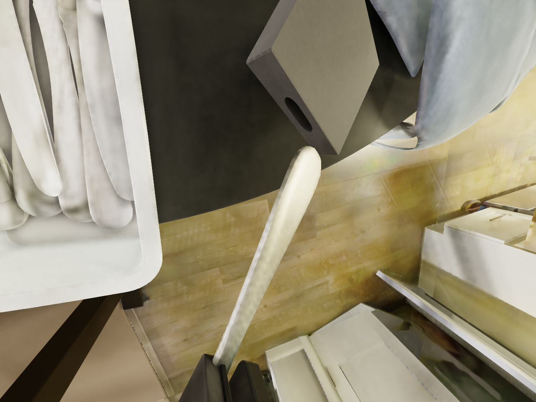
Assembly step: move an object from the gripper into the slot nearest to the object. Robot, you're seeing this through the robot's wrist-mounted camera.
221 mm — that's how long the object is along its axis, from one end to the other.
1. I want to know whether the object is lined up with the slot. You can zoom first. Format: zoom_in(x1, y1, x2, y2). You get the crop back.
zoom_in(180, 60, 490, 370)
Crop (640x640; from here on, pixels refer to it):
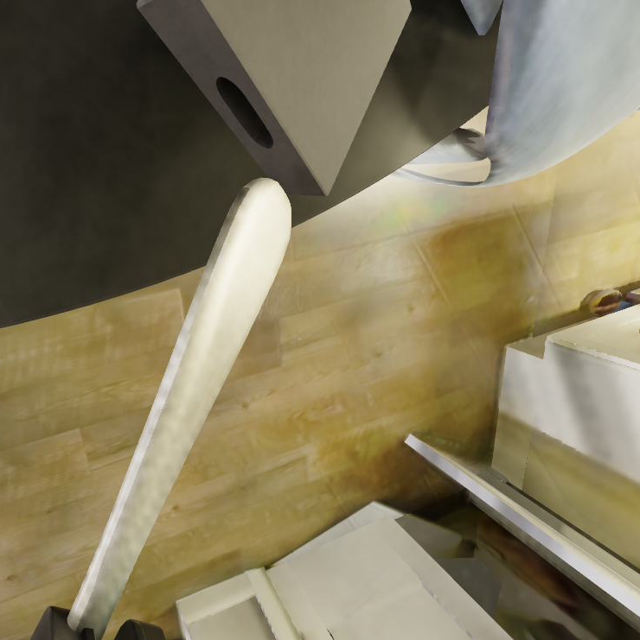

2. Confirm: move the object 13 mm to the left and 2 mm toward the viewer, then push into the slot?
No. Swing the object's rear end 6° away from the viewer, pivoting on its leading end. Then make that move, and slide it straight in.

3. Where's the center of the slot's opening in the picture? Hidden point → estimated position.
[246, 115]

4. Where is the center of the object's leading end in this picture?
[279, 188]

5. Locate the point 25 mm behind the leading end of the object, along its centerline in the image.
[234, 289]

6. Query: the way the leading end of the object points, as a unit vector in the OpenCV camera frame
[0.42, -0.88, 0.22]

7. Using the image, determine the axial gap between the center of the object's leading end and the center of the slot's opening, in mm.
11

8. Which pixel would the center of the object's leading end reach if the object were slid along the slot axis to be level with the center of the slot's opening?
[299, 146]
